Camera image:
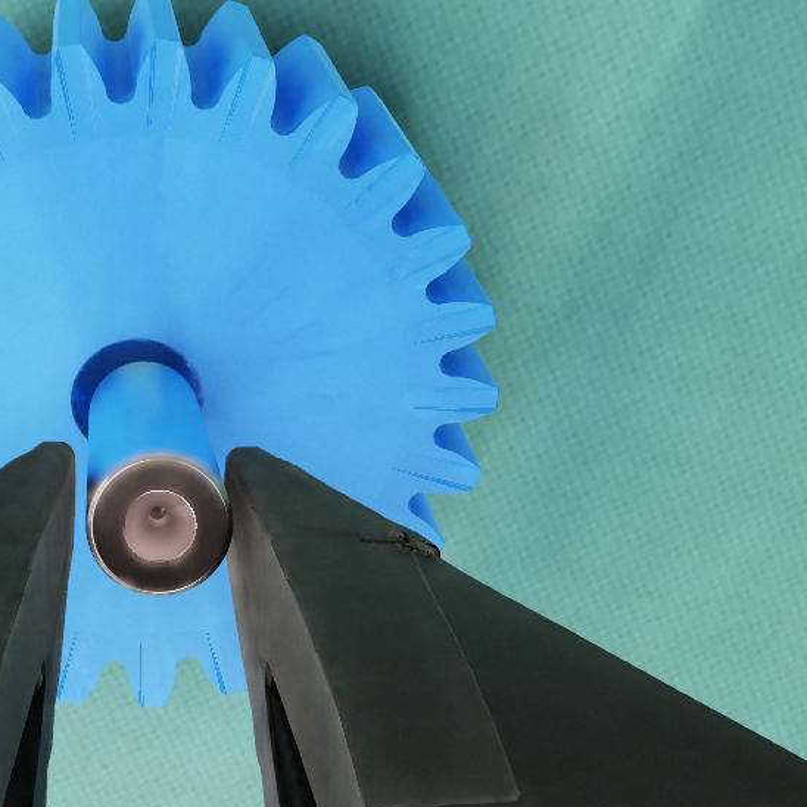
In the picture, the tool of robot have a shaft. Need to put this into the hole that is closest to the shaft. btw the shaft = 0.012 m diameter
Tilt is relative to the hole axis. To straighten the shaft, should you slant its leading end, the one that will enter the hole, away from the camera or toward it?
toward
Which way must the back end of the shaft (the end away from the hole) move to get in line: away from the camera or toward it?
Away from the camera
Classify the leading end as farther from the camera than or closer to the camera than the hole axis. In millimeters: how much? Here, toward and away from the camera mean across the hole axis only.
Farther, 0.1 mm
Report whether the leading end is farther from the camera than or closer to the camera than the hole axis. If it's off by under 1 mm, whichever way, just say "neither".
neither
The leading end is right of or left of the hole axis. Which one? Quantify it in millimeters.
Right, 0.6 mm
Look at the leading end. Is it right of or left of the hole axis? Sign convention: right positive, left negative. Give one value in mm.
0.6
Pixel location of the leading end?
[144, 415]
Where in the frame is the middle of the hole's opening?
[137, 399]
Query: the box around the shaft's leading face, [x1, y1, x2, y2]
[89, 361, 198, 468]
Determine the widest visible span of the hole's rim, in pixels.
122 px
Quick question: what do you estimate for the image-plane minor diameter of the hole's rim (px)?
111 px
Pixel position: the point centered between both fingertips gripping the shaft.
[150, 476]
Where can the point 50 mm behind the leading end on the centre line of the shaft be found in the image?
[159, 526]
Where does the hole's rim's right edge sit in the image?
[198, 394]
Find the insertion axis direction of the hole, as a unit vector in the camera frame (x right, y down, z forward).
[-0.02, -0.37, 0.93]
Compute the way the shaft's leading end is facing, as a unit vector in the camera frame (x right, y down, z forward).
[-0.01, -0.13, 0.99]
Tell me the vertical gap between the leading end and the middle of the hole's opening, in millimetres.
4.1 mm
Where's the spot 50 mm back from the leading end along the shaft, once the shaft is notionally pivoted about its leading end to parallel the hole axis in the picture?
[167, 664]
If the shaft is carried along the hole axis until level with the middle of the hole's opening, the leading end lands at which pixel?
[142, 400]
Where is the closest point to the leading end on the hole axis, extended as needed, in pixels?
[138, 415]
